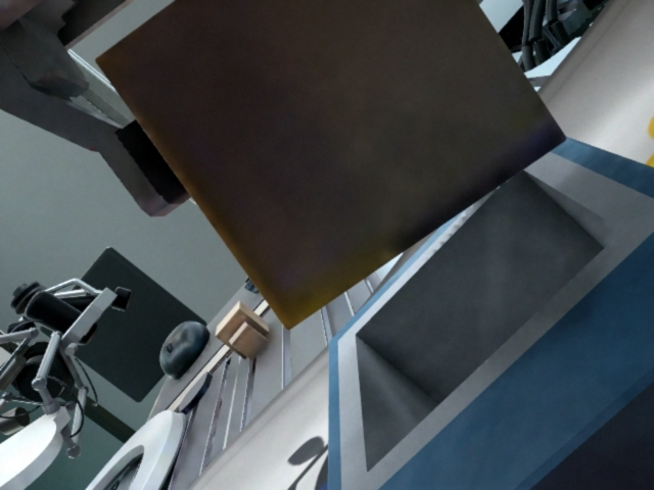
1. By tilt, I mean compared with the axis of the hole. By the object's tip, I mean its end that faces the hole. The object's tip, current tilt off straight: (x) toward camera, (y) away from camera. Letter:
x

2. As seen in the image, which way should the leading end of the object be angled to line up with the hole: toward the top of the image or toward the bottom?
top

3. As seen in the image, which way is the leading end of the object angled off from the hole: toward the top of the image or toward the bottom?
bottom

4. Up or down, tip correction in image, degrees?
Up 14°

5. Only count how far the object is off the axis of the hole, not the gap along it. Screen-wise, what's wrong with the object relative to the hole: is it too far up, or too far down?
It's too far up on the screen.

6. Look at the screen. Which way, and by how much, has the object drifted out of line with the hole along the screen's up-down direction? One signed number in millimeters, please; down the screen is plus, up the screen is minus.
-4 mm

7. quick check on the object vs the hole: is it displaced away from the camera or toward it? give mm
away from the camera, 8 mm

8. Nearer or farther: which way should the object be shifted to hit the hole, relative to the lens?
Nearer

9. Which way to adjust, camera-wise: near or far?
Near.
